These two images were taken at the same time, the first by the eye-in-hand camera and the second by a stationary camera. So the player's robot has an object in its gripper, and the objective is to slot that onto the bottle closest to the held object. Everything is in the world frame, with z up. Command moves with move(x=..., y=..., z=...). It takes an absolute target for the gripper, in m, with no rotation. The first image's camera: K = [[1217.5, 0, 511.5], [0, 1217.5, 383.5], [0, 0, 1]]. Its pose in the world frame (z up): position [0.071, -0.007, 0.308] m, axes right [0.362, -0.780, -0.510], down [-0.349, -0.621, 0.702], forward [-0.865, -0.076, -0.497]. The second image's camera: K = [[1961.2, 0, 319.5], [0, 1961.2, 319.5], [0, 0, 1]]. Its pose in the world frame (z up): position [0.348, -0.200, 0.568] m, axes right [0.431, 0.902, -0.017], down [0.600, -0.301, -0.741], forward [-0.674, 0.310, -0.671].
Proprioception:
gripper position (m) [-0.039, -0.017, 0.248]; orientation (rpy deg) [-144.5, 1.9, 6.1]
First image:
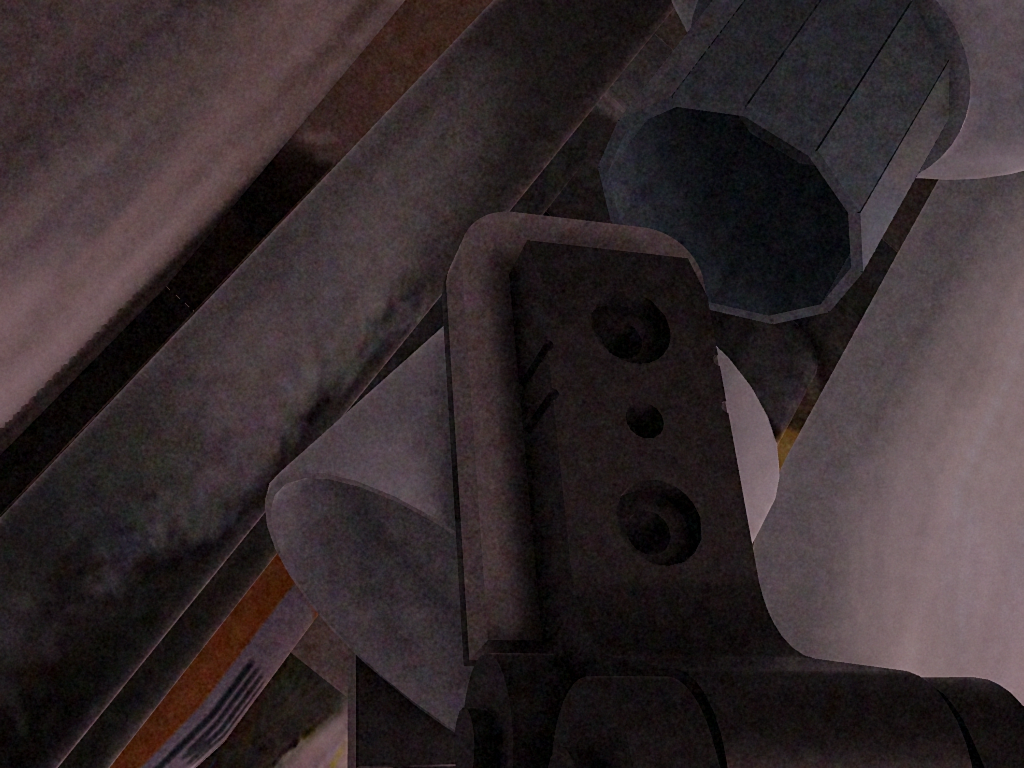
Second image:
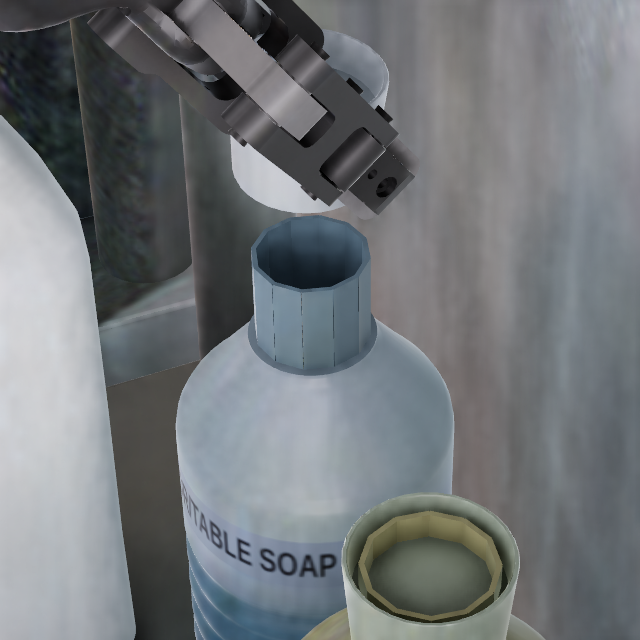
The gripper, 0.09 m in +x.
move(x=0.051, y=-0.017, z=0.248)
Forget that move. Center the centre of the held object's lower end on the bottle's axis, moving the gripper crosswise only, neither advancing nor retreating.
move(x=-0.039, y=-0.015, z=0.248)
